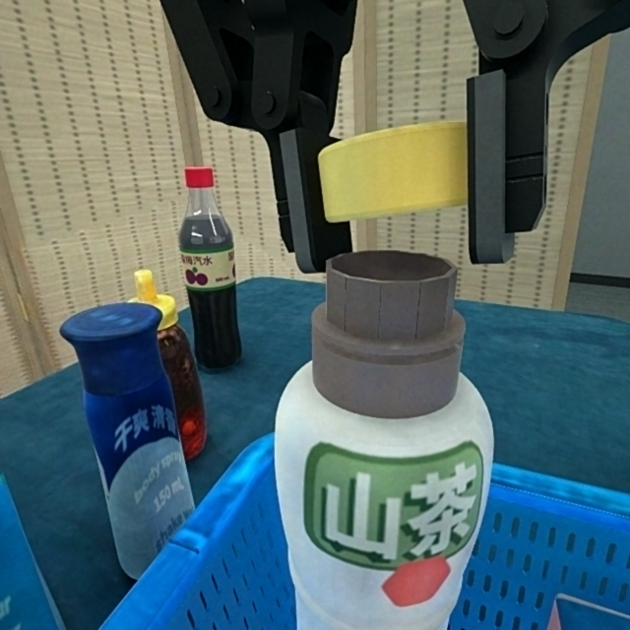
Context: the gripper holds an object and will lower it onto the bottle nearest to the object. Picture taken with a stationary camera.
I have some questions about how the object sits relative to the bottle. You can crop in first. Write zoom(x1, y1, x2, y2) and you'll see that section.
zoom(320, 110, 580, 370)
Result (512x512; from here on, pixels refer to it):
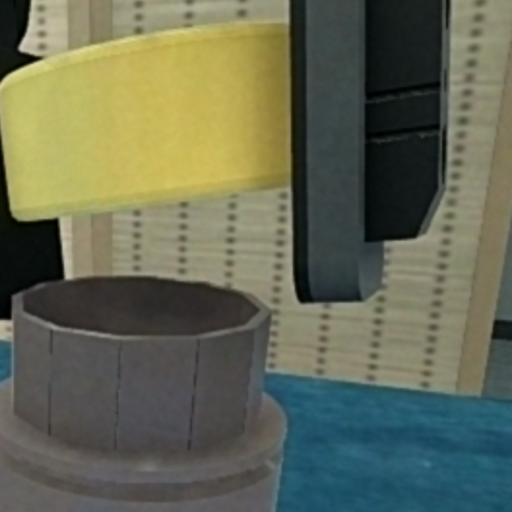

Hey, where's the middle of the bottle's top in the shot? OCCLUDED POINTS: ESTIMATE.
x=137, y=302

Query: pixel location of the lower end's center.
x=160, y=202

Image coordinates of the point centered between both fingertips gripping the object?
x=157, y=262

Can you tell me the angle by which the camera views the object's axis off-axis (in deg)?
89

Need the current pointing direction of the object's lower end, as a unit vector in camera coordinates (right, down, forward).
[0.13, 0.96, 0.23]

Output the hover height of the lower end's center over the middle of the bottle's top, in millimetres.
13

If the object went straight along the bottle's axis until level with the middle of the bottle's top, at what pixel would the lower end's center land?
x=154, y=294

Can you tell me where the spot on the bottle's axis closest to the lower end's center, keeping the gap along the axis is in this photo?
x=142, y=207

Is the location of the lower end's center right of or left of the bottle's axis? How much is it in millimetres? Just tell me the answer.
2 mm right

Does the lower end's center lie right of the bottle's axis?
yes

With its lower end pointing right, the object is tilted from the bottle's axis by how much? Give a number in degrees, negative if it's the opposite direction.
+8

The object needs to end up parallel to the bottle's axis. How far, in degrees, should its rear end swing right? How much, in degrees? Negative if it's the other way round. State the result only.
+8

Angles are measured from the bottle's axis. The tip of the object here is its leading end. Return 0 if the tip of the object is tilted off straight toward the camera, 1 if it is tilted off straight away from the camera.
0

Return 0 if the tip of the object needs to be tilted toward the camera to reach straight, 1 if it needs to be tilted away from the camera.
1

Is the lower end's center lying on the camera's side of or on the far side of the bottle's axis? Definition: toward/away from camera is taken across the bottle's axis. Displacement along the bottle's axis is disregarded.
far side

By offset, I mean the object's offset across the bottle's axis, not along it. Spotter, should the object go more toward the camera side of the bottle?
Yes

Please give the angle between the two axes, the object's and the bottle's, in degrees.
11
